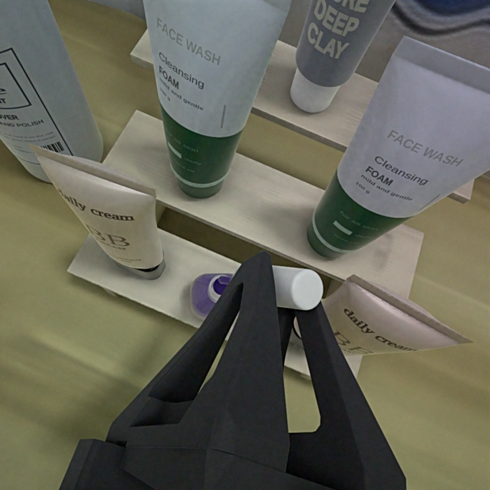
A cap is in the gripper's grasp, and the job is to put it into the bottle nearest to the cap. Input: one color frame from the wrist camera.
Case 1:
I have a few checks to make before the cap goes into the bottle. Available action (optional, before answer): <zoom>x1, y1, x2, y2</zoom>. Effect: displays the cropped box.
<zoom>170, 240, 270, 340</zoom>
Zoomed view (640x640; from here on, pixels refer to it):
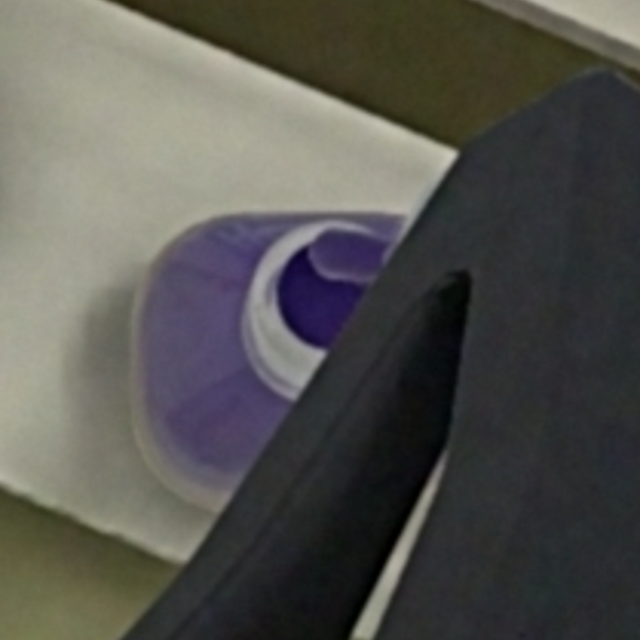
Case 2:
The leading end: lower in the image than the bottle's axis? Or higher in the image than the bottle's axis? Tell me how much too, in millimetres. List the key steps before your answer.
Leading end at (325, 251), bottle at (334, 293)
Gap along the axis ≈ 2.7 mm
Pushed straight in, it lands at (323, 258)
Its miss has a component of 34.3 px toward the top of the picture
Scale that way ≈ 12.34 px/mm
Offset = 34.3 / 12.34 = 2.8 mm
So: 2.8 mm higher
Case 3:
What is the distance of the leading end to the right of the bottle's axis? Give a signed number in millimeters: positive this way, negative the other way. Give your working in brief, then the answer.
Leading end at (325, 251), bottle at (334, 293)
Gap along the axis ≈ 2.7 mm
Pushed straight in, it lands at (323, 258)
Its miss has a component of 11.4 px to the left
Scale that way ≈ 12.56 px/mm
Offset = 11.4 / 12.56 = 0.9 mm
So: -0.9
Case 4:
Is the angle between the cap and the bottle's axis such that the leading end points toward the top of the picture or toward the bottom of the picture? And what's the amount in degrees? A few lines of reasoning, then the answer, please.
Leading end at (325, 251)
10 mm back along its center line: (384, 258)
If it were straight, that would be at (334, 221)
The difference has a component of 31.8 px toward the bottom of the picture
At about 13.05 px/mm, that's 31.8 / 13.05 = 2.4 mm
Its tail end leans asin(2.4 / 10) = 14° that way, so its leading end points toward the top of the picture
So: 14° up
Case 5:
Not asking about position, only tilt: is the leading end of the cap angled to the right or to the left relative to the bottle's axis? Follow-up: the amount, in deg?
23° left
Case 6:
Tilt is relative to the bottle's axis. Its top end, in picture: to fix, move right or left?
left
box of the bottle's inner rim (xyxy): [277, 238, 390, 349]
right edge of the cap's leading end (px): (348, 251)
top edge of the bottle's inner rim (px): (335, 237)
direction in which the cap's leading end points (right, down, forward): [-0.50, 0.03, 0.87]
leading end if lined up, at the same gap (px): (336, 286)
